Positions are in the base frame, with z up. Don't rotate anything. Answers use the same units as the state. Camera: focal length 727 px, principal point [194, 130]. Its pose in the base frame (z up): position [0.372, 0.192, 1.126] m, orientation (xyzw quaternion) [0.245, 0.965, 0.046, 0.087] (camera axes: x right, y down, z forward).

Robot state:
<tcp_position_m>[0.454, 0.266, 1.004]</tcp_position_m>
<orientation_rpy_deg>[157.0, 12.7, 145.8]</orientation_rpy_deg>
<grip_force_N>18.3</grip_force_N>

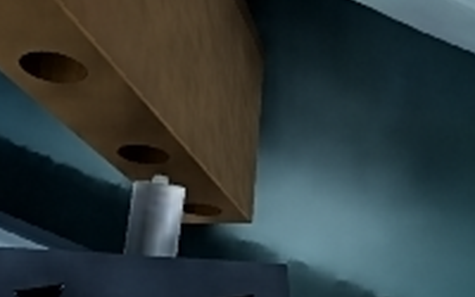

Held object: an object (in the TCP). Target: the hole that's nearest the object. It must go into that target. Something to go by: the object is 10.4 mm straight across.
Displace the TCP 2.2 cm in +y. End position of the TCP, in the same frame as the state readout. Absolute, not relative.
[0.454, 0.288, 1.004]
